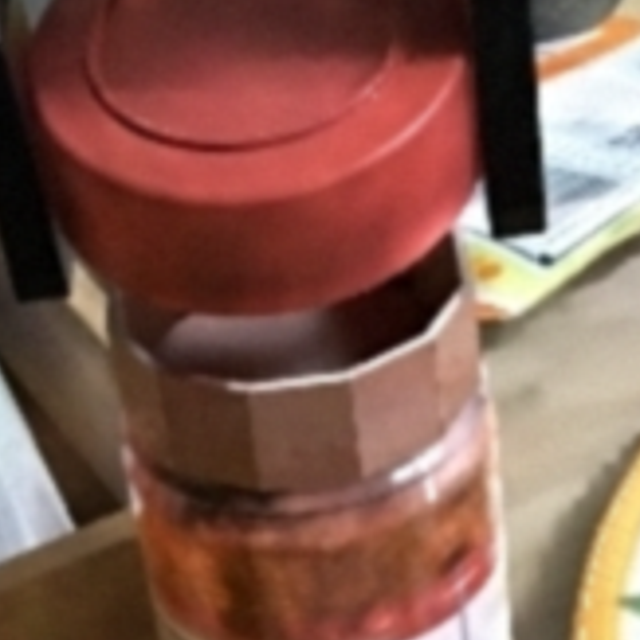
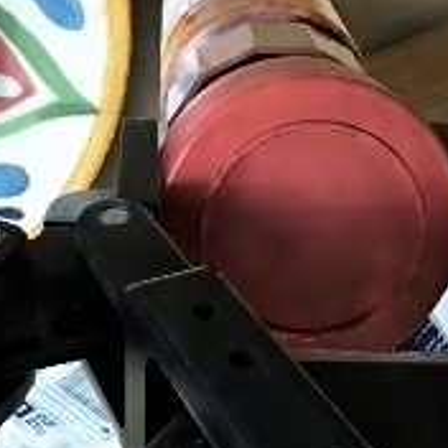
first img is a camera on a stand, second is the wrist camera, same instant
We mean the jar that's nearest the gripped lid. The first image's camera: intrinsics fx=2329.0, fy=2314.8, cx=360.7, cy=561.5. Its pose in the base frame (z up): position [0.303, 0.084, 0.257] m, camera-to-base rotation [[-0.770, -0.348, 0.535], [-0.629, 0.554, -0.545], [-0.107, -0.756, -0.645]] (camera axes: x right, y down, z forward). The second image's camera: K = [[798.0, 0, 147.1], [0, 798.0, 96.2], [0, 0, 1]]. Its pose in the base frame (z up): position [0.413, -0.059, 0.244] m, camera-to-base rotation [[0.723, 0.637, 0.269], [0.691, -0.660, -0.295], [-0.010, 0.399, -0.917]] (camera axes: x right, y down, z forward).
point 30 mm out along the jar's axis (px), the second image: [300, 225]

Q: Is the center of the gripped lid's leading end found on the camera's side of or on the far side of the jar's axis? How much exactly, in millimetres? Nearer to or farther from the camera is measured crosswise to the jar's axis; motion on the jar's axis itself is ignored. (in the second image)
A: 0.8 mm to the far side

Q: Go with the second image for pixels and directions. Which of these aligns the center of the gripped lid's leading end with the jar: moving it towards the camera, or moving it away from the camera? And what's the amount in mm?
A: 0.8 mm towards
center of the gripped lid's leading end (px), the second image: [291, 197]

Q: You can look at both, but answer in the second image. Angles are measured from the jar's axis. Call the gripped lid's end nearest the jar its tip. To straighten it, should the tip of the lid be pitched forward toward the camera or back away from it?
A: The tip should be pitched forward toward the camera.

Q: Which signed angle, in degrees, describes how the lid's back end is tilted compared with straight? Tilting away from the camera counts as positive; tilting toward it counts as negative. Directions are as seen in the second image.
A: -13°
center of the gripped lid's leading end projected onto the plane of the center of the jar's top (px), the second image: [278, 153]
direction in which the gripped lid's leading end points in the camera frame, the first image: [0.10, 0.58, 0.81]
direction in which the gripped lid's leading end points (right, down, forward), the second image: [-0.01, -0.17, 0.99]
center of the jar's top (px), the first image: [287, 278]

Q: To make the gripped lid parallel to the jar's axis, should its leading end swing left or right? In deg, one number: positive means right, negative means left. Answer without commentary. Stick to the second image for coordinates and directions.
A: 5
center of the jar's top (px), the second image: [277, 150]
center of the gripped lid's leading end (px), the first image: [266, 153]
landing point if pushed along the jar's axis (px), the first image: [285, 276]
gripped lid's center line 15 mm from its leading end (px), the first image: [249, 65]
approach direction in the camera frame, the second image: [0.01, -0.40, 0.92]
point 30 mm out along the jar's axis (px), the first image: [256, 78]

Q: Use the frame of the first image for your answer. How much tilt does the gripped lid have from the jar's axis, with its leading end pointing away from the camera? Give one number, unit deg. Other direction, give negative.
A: 14
